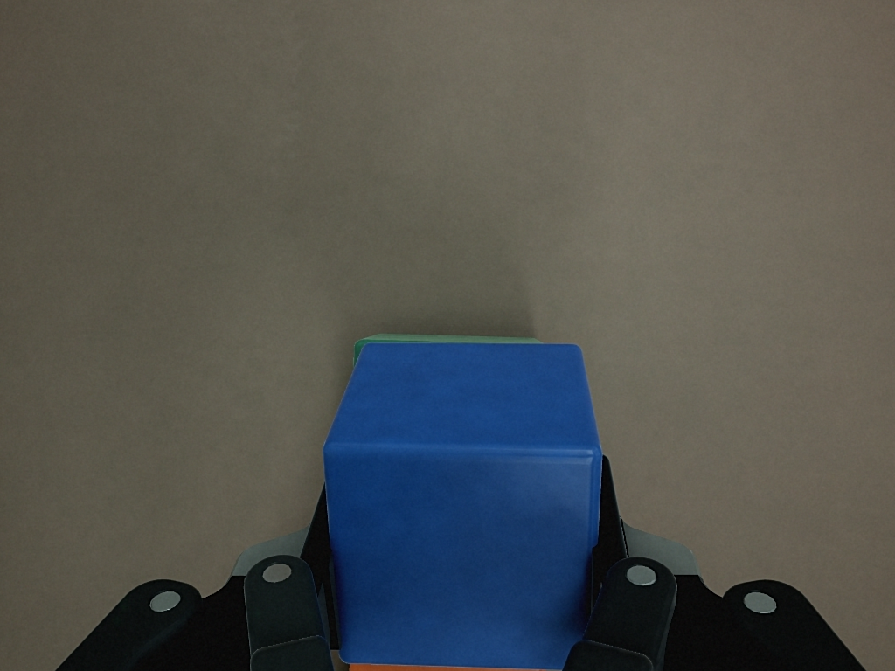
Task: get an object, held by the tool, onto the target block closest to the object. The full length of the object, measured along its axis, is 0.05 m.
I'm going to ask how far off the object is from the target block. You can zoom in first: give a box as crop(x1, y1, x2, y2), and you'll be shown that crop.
crop(290, 130, 760, 600)
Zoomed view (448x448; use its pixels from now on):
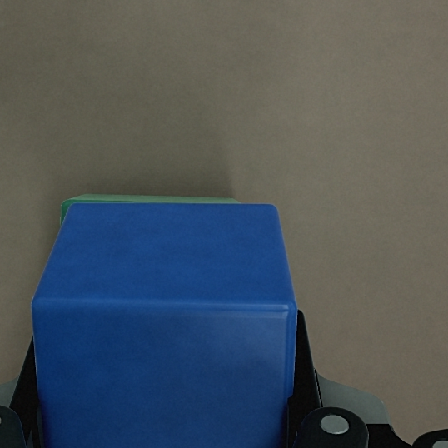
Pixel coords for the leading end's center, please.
(173,292)
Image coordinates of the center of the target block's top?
(152,297)
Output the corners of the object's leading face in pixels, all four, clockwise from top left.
(69,199), (277,201), (270,379), (79,375)
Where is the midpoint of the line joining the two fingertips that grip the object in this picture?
(171,337)
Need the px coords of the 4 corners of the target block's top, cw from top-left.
(60,200), (250,205), (244,394), (55,388)
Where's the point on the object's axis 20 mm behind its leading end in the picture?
(170,335)
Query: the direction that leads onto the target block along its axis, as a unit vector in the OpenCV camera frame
[0.03, -0.03, 1.00]
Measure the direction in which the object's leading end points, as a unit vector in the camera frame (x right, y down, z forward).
[0.06, -0.37, 0.93]
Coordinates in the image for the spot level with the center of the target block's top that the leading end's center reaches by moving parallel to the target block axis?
(173,287)
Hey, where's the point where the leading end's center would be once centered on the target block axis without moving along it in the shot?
(151,303)
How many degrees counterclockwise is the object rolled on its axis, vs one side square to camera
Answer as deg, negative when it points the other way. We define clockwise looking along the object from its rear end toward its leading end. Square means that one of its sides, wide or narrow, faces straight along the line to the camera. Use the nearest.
4
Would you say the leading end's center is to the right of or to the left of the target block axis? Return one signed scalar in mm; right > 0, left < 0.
5
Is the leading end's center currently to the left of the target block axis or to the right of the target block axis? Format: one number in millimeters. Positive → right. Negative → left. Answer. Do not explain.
5
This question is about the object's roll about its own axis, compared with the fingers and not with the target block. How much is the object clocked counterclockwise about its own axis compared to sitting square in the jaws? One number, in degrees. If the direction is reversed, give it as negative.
-1
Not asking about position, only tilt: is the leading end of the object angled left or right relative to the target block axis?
right
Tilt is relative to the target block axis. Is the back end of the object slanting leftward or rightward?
It slants leftward.
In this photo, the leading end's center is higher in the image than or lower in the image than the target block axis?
higher
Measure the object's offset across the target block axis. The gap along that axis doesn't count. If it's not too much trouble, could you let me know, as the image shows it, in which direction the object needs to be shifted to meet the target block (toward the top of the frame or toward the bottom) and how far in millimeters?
Toward the bottom of the frame, 3 mm
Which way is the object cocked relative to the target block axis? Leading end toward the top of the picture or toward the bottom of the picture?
up
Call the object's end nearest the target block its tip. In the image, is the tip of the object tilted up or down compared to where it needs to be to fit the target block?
up
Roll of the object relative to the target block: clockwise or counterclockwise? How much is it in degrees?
2° counterclockwise
